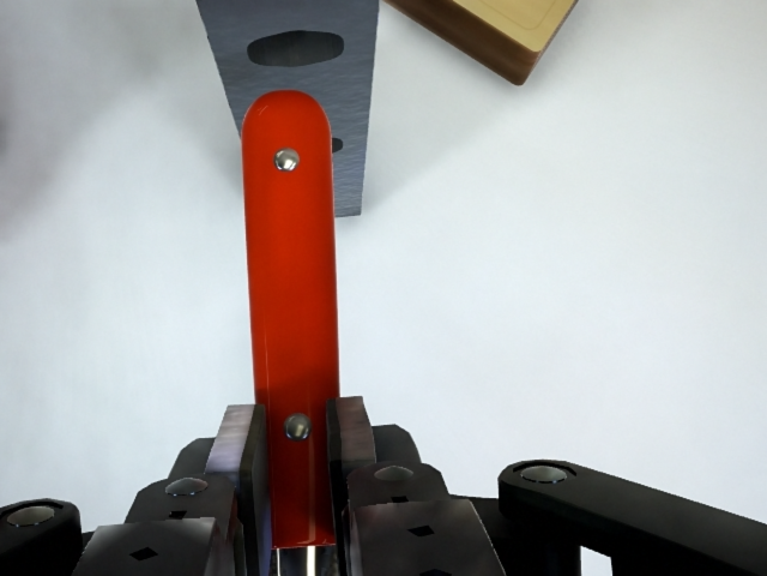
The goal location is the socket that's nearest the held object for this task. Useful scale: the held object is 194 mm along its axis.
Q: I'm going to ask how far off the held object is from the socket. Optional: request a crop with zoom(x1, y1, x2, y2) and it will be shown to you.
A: zoom(10, 0, 470, 460)
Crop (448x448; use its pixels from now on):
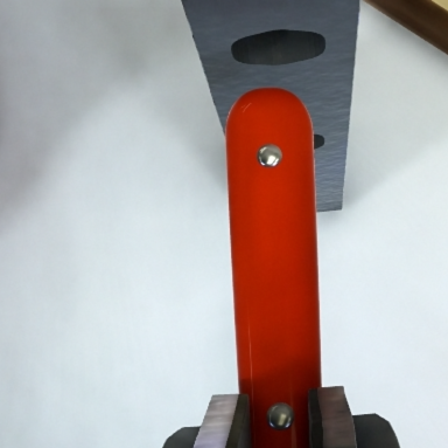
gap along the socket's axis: 12.0 mm
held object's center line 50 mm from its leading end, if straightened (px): (293, 331)
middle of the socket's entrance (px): (278, 48)
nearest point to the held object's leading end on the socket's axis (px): (284, 100)
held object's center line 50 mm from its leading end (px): (277, 328)
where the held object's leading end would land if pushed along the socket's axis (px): (262, 36)
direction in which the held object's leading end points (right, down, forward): [-0.07, -0.96, 0.28]

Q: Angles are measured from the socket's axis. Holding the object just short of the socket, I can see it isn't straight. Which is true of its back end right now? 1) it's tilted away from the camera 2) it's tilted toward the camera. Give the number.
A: 2

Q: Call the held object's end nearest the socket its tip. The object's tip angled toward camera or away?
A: away

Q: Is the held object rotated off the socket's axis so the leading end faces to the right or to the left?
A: right

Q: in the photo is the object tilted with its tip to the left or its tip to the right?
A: right

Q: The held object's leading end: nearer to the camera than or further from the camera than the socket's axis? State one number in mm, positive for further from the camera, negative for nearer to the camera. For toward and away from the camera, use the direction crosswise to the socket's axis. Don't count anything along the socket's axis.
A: -6.0

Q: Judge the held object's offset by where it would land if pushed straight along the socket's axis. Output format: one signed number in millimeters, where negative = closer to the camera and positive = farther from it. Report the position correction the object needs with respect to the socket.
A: 6.0
